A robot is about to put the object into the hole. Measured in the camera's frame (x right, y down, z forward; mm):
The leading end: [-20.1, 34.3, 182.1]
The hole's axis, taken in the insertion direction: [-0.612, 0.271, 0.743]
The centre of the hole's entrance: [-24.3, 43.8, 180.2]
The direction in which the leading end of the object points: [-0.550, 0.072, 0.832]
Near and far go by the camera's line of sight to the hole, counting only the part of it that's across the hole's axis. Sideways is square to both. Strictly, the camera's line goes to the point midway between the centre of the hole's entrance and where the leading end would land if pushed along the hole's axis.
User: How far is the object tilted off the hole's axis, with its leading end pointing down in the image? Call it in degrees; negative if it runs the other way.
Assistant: -11

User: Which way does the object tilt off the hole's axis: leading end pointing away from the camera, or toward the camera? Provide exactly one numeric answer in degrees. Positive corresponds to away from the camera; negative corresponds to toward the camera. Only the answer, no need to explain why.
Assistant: 7

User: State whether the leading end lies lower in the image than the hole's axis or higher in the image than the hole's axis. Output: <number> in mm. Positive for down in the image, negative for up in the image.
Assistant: -8.6

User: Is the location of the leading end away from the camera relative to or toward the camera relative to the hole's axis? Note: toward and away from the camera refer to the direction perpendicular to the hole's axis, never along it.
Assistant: Away
